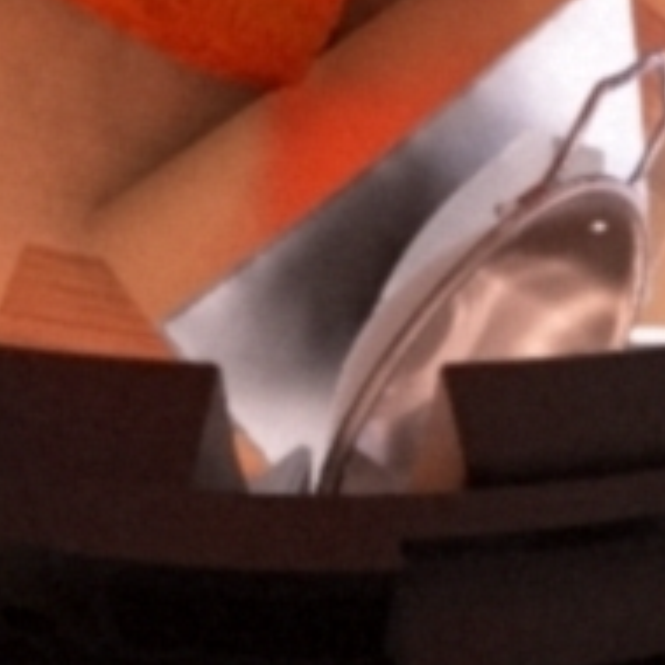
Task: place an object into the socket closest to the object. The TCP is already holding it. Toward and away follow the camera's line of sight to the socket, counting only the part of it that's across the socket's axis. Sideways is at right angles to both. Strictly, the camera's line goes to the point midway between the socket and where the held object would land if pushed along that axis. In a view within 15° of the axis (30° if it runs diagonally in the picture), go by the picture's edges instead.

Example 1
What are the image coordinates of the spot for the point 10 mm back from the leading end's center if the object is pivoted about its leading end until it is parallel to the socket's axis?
(441,361)
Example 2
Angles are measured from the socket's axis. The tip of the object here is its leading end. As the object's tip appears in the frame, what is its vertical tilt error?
Tip tilted down
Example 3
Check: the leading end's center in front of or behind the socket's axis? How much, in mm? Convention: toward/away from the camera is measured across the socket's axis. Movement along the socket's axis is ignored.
24.8 mm in front
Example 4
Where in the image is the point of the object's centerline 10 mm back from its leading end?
(444,359)
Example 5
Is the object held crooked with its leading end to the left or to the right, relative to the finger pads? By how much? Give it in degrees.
39.4° left
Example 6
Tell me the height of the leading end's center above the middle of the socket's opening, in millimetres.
3.8
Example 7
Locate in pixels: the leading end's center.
(412,338)
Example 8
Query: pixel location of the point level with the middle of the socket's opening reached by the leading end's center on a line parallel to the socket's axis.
(401,329)
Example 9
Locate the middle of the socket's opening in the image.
(496,294)
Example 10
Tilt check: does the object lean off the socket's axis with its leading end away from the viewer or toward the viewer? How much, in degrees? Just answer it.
1.5° toward
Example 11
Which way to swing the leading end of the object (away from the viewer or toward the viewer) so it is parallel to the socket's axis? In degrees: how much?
1.5° away
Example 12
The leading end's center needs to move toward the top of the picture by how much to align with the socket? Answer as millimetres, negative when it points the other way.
20.4
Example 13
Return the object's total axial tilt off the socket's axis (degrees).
4.1
